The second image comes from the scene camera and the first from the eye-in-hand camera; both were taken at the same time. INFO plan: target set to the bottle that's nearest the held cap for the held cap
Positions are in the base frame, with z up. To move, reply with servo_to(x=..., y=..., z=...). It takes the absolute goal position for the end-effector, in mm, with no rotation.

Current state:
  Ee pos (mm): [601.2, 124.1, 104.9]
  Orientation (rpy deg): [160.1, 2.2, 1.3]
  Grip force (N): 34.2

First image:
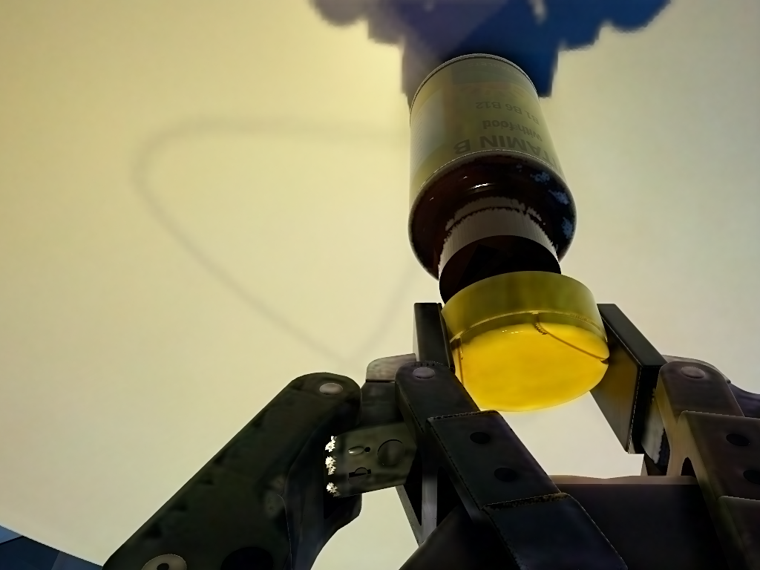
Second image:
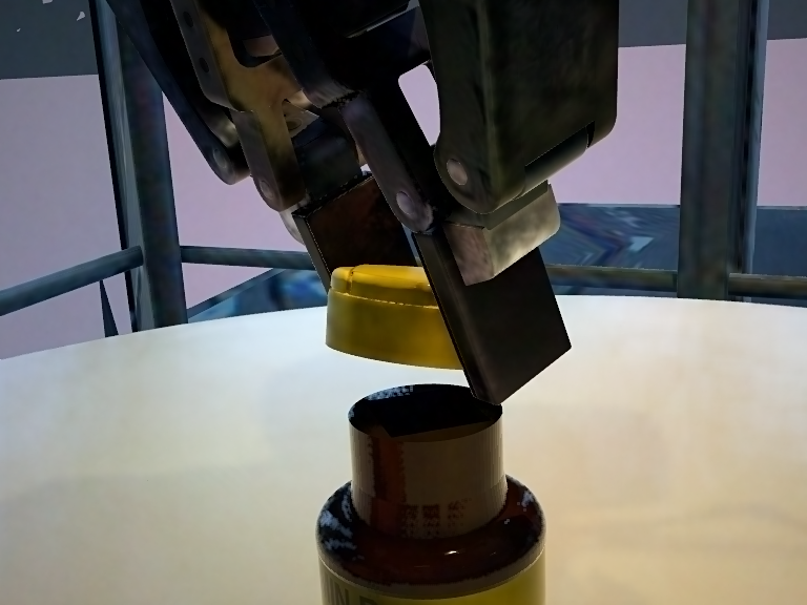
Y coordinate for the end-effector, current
124.1
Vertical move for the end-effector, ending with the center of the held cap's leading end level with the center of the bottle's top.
servo_to(x=601.2, y=124.1, z=93.1)
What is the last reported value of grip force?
34.2 N
